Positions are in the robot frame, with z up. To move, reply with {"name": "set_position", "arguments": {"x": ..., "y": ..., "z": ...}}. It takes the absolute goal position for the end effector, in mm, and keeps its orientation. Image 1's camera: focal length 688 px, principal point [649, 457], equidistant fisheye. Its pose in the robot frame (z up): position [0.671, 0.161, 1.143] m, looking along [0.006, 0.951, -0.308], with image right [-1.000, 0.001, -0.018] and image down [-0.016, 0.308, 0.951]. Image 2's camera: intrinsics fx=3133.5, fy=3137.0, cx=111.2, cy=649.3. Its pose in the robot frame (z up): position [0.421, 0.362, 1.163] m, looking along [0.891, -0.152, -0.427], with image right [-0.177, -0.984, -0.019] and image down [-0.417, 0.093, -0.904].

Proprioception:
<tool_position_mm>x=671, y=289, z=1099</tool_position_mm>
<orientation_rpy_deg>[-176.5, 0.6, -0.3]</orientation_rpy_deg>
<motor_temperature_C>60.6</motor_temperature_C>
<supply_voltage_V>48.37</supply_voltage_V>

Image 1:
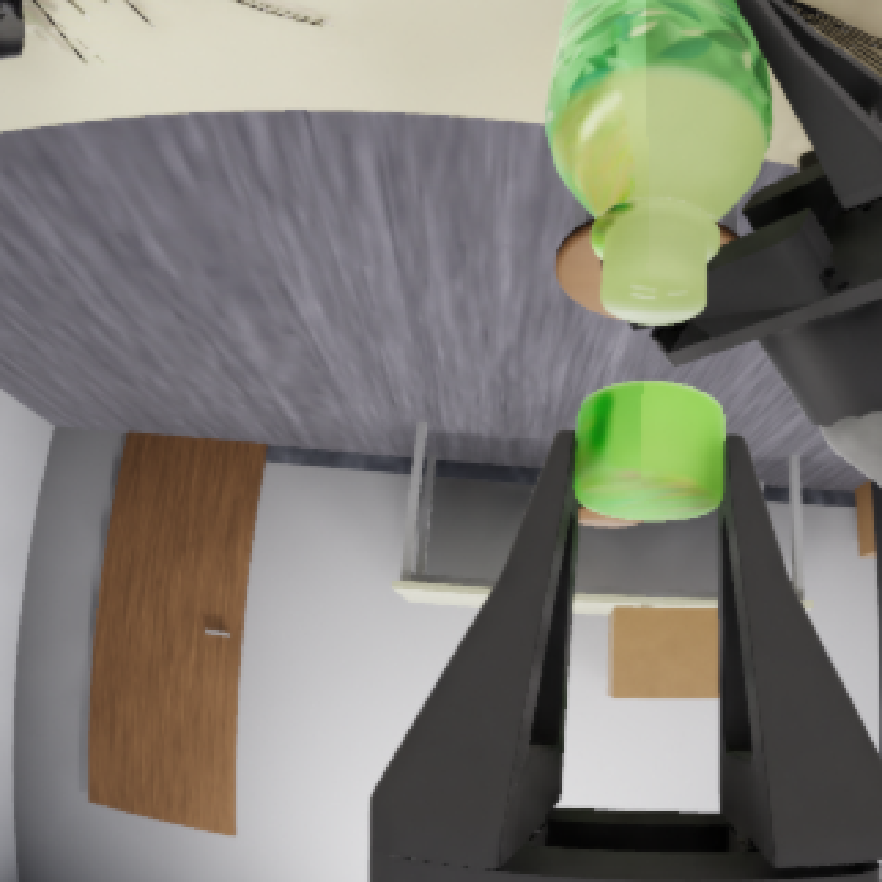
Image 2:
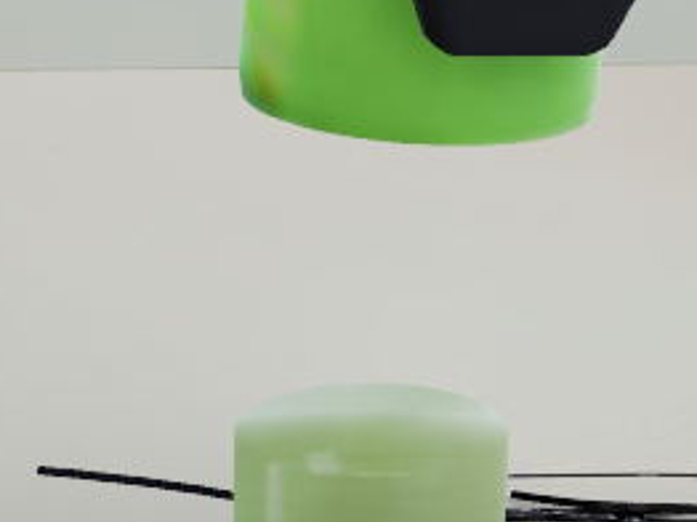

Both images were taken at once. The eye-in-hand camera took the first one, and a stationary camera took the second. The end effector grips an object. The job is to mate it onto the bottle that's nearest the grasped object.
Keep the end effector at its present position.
{"name": "set_position", "arguments": {"x": 671, "y": 289, "z": 1099}}
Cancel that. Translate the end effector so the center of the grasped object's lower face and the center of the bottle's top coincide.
{"name": "set_position", "arguments": {"x": 671, "y": 292, "z": 1070}}
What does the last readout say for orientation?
[-176.5, 0.6, -0.3]
